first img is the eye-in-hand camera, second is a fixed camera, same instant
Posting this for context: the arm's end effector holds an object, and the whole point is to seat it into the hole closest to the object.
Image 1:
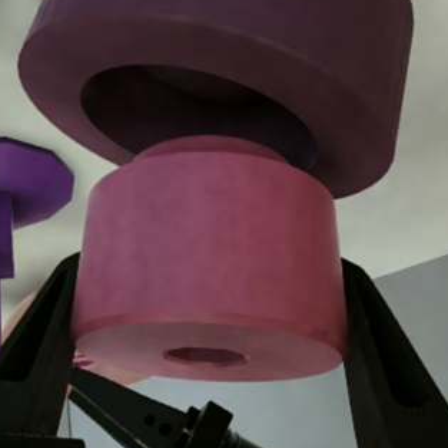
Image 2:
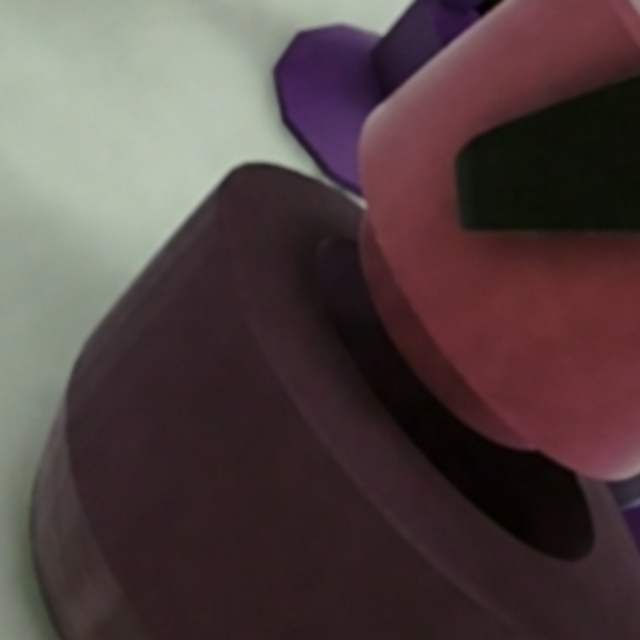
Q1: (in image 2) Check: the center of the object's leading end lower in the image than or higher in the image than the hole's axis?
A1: Higher
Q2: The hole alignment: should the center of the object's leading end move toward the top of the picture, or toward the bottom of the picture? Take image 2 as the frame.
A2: Down
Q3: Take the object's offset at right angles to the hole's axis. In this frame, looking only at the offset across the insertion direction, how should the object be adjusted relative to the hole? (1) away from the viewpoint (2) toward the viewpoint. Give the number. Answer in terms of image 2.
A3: 1
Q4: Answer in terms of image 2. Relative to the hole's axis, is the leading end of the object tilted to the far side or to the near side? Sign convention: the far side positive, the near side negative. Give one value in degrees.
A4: +15
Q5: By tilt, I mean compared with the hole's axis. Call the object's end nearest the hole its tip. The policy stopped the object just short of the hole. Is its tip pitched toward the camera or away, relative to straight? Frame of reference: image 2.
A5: Its tip is pitched away from the camera.
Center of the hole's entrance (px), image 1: (194, 133)
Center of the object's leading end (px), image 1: (209, 180)
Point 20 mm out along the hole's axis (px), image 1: (178, 190)
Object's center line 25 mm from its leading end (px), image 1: (207, 252)
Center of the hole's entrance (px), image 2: (465, 390)
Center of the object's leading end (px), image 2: (471, 315)
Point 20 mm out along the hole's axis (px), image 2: (547, 323)
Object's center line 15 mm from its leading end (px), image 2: (536, 270)
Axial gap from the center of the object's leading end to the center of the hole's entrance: 11.3 mm
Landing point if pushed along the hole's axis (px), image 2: (425, 355)
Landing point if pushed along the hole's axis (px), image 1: (217, 149)
